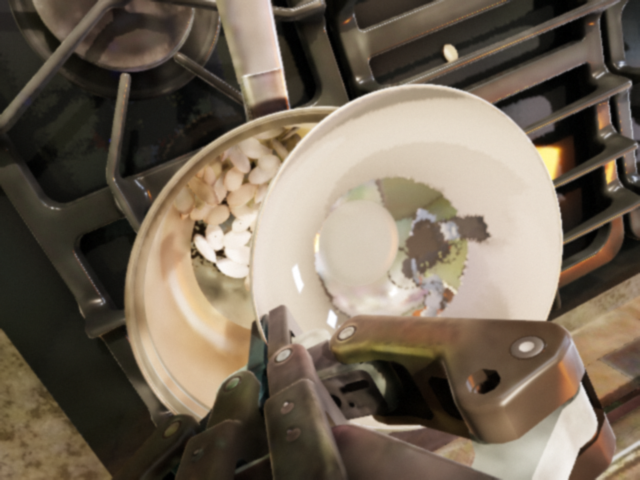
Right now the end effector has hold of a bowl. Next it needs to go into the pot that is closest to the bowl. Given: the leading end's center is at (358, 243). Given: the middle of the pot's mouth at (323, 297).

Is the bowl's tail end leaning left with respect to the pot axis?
No
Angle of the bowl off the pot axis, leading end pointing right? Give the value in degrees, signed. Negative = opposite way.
-2
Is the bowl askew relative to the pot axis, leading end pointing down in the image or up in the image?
Down
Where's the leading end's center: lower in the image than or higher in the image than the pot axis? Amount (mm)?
29 mm higher
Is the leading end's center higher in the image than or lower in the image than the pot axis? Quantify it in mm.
29 mm higher
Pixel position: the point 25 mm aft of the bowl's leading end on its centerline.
(382, 251)
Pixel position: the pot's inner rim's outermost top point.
(324, 110)
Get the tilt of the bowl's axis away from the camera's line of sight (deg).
24
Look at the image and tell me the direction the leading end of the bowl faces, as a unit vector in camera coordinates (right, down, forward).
[-0.31, -0.13, 0.94]
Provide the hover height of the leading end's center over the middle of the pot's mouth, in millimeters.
6
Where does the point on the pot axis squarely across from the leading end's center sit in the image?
(327, 303)
